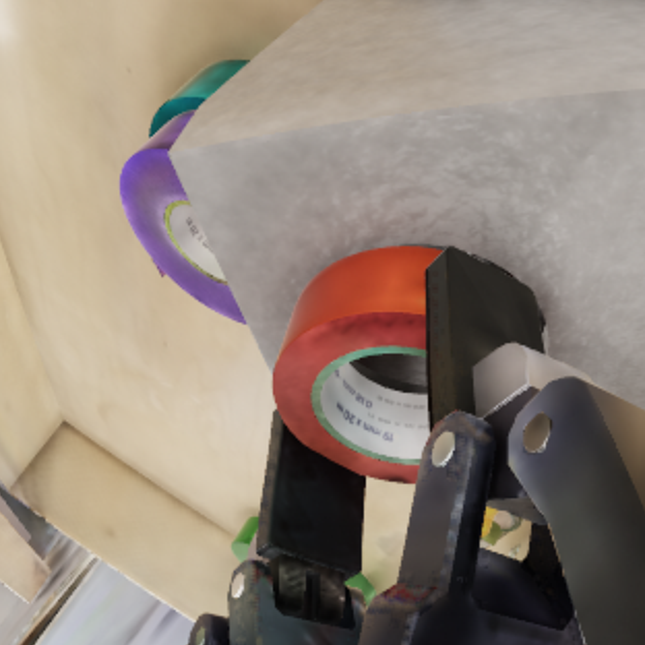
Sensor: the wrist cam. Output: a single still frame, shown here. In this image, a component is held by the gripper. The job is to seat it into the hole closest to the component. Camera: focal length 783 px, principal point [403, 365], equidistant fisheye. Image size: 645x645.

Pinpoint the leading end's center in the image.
[413, 342]

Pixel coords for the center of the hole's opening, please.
[424, 343]

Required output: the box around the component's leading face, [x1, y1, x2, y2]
[292, 244, 537, 421]

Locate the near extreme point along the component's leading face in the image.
[428, 245]

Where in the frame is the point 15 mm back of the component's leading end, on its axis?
[405, 396]

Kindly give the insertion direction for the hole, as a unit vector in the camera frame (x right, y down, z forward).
[0.13, -0.73, 0.67]

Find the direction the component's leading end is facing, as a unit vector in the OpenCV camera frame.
[0.12, -0.73, 0.67]

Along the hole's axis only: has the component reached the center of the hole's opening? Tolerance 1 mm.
yes

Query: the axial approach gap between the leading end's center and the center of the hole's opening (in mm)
0.9 mm

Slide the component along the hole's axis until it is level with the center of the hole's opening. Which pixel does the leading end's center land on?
[414, 339]

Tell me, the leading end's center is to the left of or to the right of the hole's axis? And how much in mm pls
left, 2.2 mm

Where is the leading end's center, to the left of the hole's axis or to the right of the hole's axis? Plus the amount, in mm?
left, 2.2 mm

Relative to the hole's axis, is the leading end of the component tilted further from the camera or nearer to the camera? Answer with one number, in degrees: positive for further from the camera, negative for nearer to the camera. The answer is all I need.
0

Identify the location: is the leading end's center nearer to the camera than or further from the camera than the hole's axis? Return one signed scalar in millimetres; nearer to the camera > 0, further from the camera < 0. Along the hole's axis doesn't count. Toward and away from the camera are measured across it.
0.7
